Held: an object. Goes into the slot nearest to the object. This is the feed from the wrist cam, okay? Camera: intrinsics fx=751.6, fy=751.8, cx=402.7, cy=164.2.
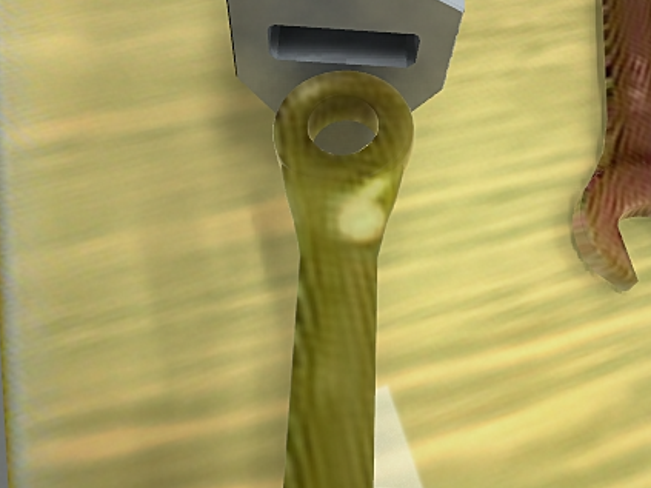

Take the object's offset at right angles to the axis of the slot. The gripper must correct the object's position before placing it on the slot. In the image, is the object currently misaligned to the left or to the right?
To the right
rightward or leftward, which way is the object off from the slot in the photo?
rightward
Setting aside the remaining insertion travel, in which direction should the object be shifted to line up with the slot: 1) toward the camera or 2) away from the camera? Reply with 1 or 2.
1
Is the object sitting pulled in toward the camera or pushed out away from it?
Pushed out away from the camera, 8.5 mm.
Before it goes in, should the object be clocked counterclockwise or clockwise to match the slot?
clockwise
